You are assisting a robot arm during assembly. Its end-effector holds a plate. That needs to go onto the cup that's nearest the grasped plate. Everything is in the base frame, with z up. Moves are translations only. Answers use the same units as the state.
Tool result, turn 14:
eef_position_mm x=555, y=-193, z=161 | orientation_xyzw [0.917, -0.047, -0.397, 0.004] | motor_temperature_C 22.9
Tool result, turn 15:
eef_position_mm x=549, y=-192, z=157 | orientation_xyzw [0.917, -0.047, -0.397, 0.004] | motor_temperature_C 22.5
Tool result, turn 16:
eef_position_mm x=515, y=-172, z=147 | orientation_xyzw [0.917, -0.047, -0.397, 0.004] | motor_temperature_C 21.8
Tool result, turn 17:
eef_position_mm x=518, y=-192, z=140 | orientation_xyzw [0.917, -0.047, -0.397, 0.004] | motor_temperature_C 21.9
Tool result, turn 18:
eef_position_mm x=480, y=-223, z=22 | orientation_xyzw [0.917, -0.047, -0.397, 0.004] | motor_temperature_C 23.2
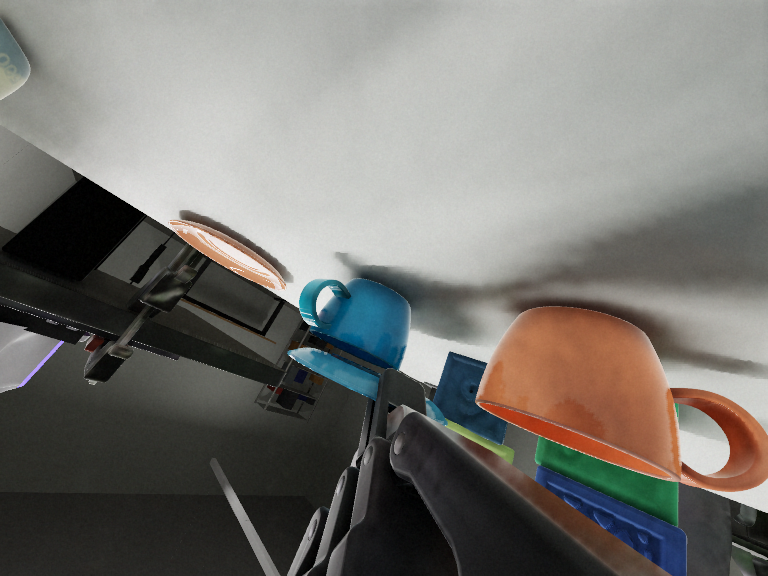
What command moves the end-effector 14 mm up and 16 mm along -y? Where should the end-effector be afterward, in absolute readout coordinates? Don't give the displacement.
x=480, y=-239, z=36
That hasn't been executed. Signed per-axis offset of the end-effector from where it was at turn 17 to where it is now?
x=-38, y=-31, z=-118
